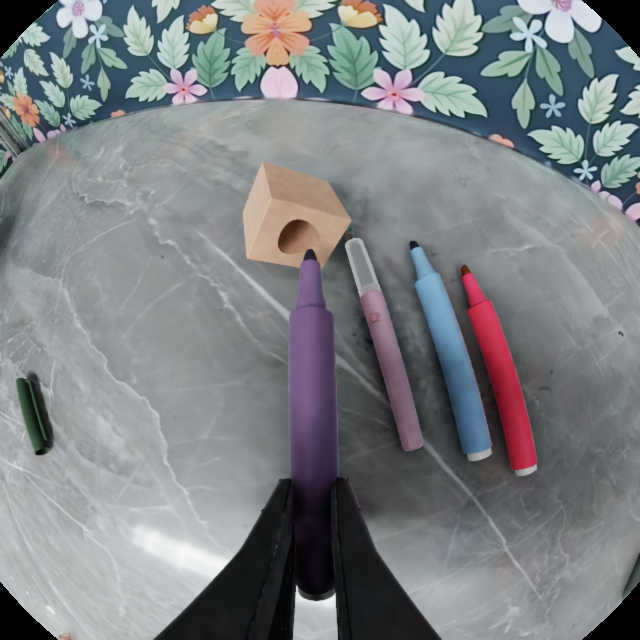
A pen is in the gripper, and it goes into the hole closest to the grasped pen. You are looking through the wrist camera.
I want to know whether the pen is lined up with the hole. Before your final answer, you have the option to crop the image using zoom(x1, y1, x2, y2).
zoom(180, 170, 440, 430)
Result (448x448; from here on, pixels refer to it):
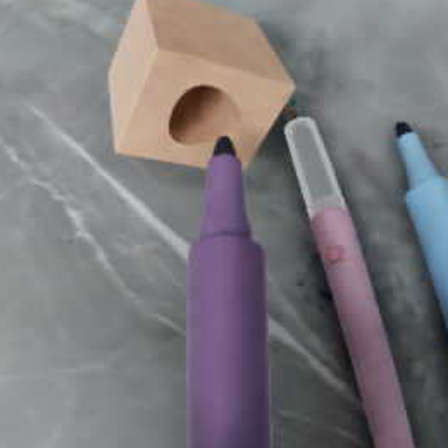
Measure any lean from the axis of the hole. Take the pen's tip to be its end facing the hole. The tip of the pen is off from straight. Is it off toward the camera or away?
toward
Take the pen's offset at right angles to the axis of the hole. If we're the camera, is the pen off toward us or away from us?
toward us
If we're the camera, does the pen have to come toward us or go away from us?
away from us
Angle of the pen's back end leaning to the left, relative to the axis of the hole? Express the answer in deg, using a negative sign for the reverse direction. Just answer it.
16
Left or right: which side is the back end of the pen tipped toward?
Left
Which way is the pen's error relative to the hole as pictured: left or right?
Right
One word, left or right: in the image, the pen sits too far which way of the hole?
right
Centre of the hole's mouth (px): (203, 117)
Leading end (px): (224, 134)
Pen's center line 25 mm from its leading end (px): (225, 242)
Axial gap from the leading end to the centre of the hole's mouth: 11.3 mm
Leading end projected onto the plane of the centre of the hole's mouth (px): (214, 105)
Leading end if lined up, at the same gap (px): (213, 147)
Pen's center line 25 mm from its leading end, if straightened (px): (255, 219)
